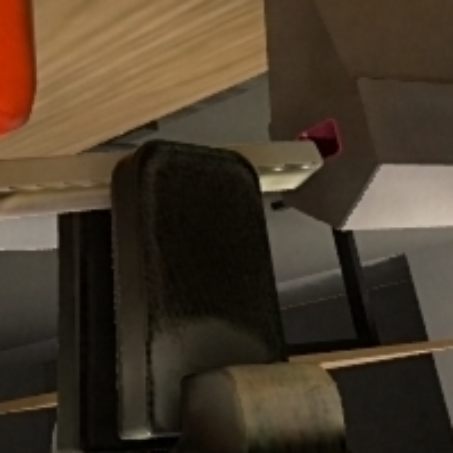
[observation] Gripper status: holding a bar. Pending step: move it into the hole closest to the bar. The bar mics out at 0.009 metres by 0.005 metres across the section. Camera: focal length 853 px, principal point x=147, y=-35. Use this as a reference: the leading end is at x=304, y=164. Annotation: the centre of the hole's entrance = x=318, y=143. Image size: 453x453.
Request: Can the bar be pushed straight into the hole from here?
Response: Not yet. Swing the bar's tail end 4° up in the image and 4° away from the camera, pivoting on its leading end. Twist it 13° clockwise, as seen from its tail end. Move the bar 3.5 mm up in the image. Then slide it straight in.
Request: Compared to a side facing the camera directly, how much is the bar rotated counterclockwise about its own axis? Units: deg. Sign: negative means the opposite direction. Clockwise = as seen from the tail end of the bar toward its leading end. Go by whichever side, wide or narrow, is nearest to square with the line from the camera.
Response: 26
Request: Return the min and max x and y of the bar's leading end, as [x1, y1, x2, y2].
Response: [283, 137, 326, 190]
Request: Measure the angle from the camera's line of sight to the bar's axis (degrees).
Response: 46°
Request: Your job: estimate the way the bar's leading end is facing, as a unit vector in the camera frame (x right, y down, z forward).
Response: [0.82, 0.07, 0.56]
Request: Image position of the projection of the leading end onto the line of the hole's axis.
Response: x=303, y=143
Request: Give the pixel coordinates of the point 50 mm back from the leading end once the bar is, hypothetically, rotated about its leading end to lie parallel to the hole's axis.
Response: x=33, y=161
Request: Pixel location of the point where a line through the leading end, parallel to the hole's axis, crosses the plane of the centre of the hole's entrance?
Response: x=318, y=164
